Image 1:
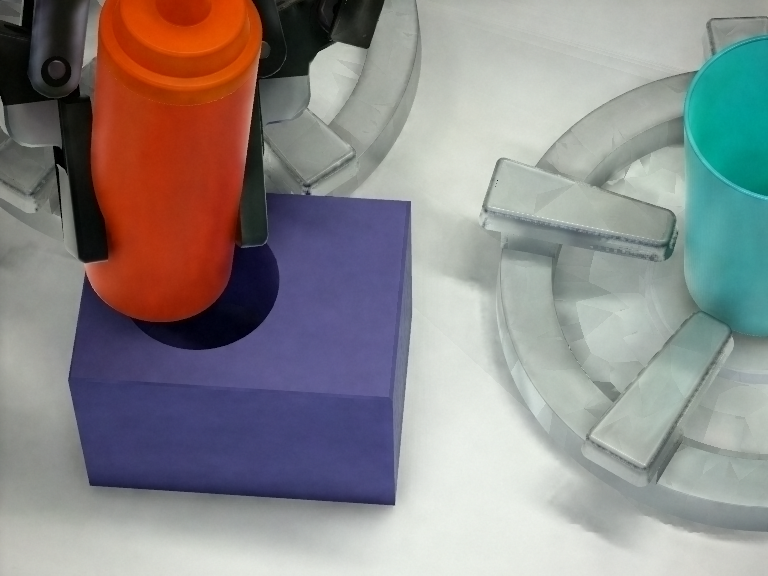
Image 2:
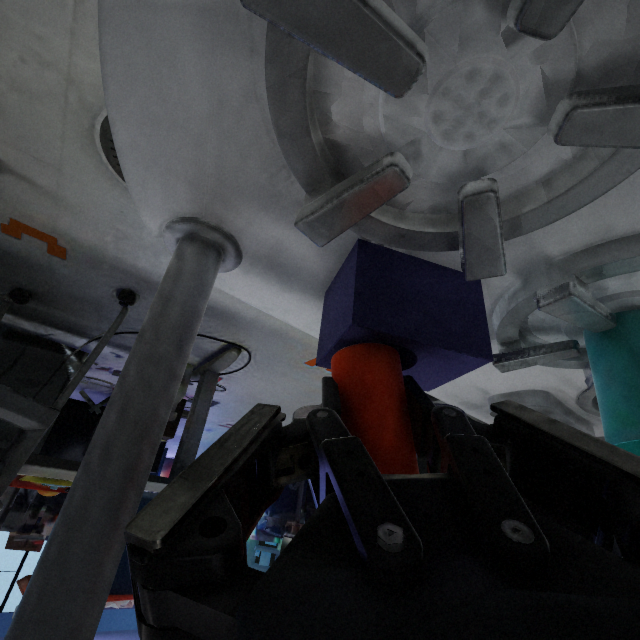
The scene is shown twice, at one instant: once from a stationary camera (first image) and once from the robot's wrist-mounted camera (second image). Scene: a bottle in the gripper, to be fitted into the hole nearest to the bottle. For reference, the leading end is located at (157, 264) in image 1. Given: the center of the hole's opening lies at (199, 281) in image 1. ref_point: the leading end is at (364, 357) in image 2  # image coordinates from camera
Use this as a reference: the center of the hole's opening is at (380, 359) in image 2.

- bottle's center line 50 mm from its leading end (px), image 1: (170, 132)
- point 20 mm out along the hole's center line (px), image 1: (194, 234)
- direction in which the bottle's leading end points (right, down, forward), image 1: [-0.12, 0.58, 0.81]
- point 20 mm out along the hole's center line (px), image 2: (379, 396)
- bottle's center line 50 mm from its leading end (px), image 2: (376, 462)
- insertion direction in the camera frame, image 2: [0.11, -0.86, 0.50]
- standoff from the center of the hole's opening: 2.5 mm
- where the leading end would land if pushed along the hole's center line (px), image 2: (364, 353)
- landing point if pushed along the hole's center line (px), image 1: (158, 269)
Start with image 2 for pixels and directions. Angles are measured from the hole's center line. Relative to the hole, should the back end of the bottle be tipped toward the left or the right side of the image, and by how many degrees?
Toward the left side, 8 degrees
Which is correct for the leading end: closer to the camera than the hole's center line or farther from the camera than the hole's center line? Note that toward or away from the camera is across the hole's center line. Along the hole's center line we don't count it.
closer
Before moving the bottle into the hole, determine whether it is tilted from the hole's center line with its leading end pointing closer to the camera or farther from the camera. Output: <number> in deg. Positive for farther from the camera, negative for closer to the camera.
1
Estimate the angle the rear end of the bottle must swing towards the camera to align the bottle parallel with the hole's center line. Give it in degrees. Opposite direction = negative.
-1
